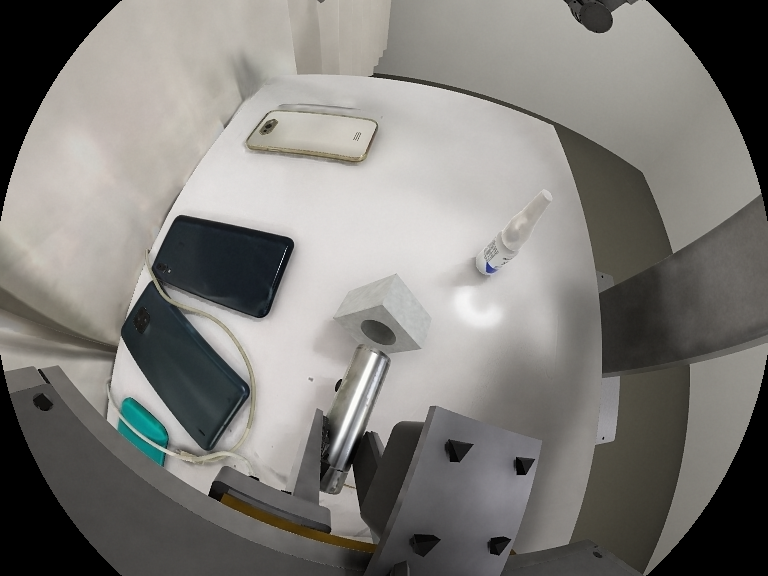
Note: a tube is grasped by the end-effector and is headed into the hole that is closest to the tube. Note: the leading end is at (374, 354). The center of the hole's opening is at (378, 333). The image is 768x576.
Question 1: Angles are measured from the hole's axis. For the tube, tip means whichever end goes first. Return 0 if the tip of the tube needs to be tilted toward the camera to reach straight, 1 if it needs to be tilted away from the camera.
1
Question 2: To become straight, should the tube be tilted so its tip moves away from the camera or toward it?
It should be tilted so its tip moves away from the camera.
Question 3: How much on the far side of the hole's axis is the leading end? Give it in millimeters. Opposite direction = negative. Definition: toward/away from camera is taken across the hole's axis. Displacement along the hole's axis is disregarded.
0
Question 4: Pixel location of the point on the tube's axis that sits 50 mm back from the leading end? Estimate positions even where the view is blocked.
(339, 434)
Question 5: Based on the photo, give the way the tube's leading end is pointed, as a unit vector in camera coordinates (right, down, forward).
[0.36, -0.76, 0.54]
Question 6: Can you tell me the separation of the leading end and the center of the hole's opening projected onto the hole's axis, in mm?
14 mm
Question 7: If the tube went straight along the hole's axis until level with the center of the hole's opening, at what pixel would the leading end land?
(382, 335)
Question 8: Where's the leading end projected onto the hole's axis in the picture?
(369, 352)
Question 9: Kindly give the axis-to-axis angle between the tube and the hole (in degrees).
9 degrees
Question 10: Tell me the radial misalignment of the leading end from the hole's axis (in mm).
3 mm
